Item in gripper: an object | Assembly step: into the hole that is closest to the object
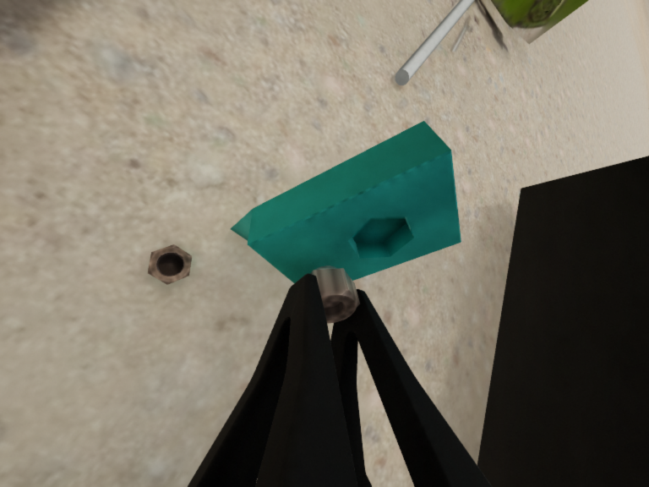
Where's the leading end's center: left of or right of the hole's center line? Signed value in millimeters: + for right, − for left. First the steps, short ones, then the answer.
Leading end at (325, 276), hole at (381, 239)
Gap along the axis ≈ 10.6 mm
Pushed straight in, it lands at (323, 256)
Its miss has a component of 60.4 px left
Scale that way ≈ 2.37 px/mm
Offset = 60.4 / 2.37 = 25.5 mm
Answer: -25.5
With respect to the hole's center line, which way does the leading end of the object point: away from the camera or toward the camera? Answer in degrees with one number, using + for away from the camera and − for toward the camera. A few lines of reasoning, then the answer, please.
If it were straight, the object would be seen about 56° from end-on
It's seen about 51° from end-on
Its tail end leans 56 - 51 = 5° toward the camera, so its leading end points away from the camera
Answer: 5
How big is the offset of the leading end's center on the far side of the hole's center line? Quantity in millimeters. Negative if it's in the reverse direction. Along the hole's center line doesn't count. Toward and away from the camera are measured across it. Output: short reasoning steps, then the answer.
Leading end at (325, 276), hole at (381, 239)
Gap along the axis ≈ 10.6 mm
Pushed straight in, it lands at (323, 256)
Its miss has a component of 3.7 px away from the camera
Scale that way ≈ 1.5 px/mm
Offset = 3.7 / 1.5 = 2.5 mm
Answer: 2.5
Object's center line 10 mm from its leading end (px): (328, 297)
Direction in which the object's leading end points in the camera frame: [-0.12, -0.67, 0.73]
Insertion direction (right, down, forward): [-0.10, -0.74, 0.67]
